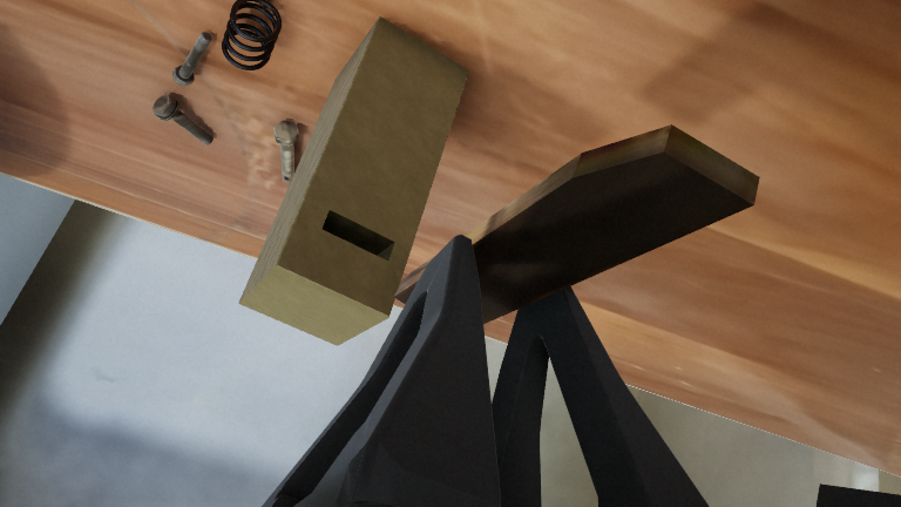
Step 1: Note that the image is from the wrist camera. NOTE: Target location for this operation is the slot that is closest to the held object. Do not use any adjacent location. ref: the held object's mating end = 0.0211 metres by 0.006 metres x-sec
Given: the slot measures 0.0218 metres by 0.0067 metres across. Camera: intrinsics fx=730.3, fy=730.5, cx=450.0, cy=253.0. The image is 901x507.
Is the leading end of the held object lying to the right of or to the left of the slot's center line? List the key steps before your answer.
Leading end at [428, 308], slot at [359, 235]
Gap along the axis ≈ 17.7 mm
Pushed straight in, it lands at [401, 322]
Its miss has a component of 45.1 px to the right
Scale that way ≈ 3.22 px/mm
Offset = 45.1 / 3.22 = 14.0 mm
Final answer: right

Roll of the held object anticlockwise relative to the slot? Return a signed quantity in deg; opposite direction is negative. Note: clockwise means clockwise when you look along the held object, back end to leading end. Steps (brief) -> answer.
Across its leading end, its midline runs from [397, 288] to [459, 327]
Matched to the slot, that would run from [395, 292] to [461, 323]
So it's rolled about 7° clockwise
Final answer: -7

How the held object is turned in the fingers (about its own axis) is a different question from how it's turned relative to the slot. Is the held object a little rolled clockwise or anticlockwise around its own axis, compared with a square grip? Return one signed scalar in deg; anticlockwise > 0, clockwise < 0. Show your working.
Across its leading end, its midline runs from [397, 288] to [459, 327]
Square in the fingers, that would run from [395, 292] to [461, 323]
So it's rolled about 7° clockwise
Final answer: -7

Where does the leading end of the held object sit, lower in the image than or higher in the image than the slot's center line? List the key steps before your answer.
Leading end at [428, 308], slot at [359, 235]
Gap along the axis ≈ 17.7 mm
Pushed straight in, it lands at [401, 322]
Its miss has a component of 79.6 px toward the bottom of the picture
Scale that way ≈ 3.29 px/mm
Offset = 79.6 / 3.29 = 24.2 mm
Final answer: lower

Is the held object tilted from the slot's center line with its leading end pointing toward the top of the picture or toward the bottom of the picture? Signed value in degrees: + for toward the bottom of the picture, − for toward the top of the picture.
1

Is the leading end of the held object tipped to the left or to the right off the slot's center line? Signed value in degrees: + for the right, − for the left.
1

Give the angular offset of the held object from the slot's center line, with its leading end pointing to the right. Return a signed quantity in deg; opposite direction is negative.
1
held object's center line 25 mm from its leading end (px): [475, 282]
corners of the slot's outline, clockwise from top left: [329, 209], [394, 242], [388, 261], [321, 229]
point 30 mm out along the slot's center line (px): [402, 199]
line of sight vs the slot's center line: 29 deg
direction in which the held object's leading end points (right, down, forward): [-0.47, 0.31, 0.83]
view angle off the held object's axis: 30 deg
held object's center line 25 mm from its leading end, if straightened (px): [475, 283]
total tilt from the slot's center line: 1 deg
